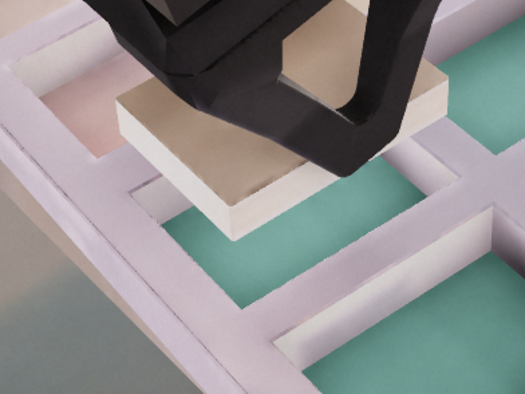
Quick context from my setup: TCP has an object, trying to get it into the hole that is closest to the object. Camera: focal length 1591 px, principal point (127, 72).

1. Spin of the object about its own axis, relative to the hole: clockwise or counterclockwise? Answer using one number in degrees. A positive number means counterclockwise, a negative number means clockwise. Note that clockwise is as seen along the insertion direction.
1
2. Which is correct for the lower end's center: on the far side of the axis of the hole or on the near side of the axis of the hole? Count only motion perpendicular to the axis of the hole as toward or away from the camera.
Near side
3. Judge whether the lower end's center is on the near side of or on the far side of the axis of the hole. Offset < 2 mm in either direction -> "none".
Near side
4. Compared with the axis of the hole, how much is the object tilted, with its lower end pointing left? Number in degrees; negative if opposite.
1
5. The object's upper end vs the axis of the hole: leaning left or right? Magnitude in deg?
Right, 1 degree
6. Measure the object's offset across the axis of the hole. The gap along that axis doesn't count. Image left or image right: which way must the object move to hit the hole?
Image right
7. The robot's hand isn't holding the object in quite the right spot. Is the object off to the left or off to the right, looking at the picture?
It's off to the left.
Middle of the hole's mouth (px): (292, 185)
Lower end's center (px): (282, 124)
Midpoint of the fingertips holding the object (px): (294, 101)
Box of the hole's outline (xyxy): [128, 75, 461, 311]
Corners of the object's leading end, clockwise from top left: (119, 133), (325, 20), (448, 114), (233, 243)
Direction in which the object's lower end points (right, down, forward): [0.10, 0.74, 0.66]
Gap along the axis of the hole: 26 mm
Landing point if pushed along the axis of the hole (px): (289, 214)
